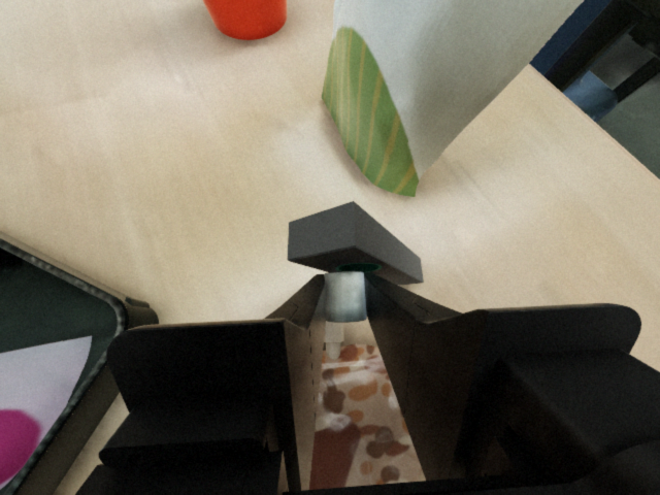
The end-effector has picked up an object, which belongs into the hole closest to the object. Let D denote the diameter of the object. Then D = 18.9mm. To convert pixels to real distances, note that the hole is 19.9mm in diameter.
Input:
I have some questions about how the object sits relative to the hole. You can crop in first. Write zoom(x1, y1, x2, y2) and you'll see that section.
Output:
zoom(290, 250, 400, 360)
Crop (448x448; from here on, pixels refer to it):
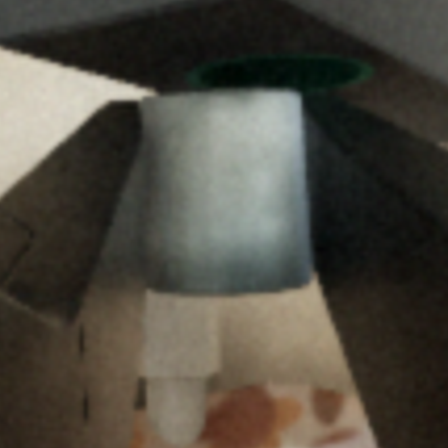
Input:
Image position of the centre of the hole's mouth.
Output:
(278, 76)
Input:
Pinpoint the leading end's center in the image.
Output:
(218, 95)
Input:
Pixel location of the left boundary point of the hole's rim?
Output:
(196, 79)
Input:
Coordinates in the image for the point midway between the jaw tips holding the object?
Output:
(203, 140)
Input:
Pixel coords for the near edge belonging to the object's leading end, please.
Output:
(215, 86)
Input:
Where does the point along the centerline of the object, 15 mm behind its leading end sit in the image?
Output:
(225, 227)
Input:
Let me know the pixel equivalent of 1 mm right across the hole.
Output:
8.3
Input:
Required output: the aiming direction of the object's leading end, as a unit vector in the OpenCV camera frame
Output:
[-0.03, -0.98, 0.21]
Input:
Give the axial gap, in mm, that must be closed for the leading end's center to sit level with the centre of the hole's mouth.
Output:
3.0 mm
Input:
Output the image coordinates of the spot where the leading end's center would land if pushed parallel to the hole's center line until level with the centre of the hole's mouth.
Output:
(218, 70)
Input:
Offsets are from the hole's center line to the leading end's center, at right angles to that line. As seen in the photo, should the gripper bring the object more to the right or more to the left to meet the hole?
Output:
It should bring it more to the right.
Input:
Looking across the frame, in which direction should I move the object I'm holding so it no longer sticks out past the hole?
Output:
To the right.
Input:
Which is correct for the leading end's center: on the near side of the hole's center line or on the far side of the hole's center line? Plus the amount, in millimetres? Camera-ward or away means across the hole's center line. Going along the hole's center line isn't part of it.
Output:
Unclear from this view: probably between 7.0 mm to the near side and 3.0 mm to the far side. I'd look again from closer, or from another side.
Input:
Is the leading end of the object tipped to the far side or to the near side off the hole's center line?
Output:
near side
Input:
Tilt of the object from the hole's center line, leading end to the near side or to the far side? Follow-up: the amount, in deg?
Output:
6 degrees to the near side
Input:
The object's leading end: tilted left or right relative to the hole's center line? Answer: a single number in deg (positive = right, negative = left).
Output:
-1
